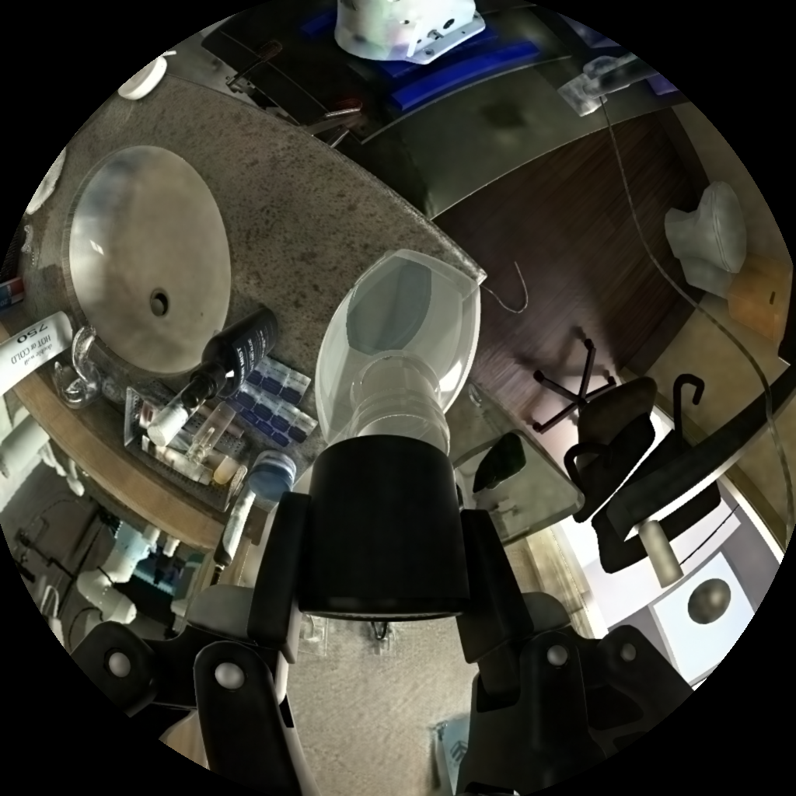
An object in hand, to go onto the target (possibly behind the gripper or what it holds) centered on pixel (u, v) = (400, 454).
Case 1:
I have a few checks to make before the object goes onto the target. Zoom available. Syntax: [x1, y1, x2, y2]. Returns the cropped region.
[160, 300, 550, 690]
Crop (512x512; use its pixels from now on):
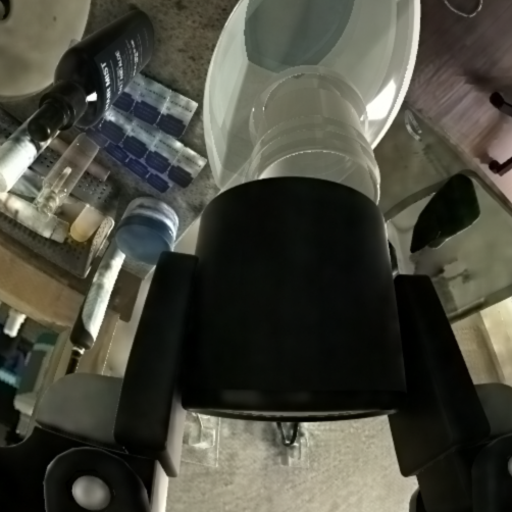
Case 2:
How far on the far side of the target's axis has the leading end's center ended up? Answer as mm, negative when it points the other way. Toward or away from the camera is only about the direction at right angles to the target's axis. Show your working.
Leading end at [292, 232], target at [314, 202]
Gap along the axis ≈ 13.5 mm
Pushed straight on, it lands at [291, 194]
Its miss has a component of 9.3 px toward the camera
Scale that way ≈ 2.93 px/mm
Offset = 9.3 / 2.93 = 3.2 mm
Final answer: -3.2
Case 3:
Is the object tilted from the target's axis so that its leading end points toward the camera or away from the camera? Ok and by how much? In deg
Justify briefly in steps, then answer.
Leading end at [292, 232]
30 mm back along its center line: [291, 364]
If it were straight, that would be at [295, 353]
The difference has a component of 14.1 px away from the camera
At about 2.19 px/mm, that's 14.1 / 2.19 = 6.4 mm
Its tail end leans asin(6.4 / 30) = 12° that way, so its leading end points toward the camera
Final answer: Toward, 12 deg
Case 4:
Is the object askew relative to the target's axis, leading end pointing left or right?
Right
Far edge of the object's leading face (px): [297, 271]
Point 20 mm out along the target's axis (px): [320, 261]
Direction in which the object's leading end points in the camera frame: [-0.02, -0.68, 0.73]
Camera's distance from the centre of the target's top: 9.8 cm
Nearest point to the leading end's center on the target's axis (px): [318, 240]
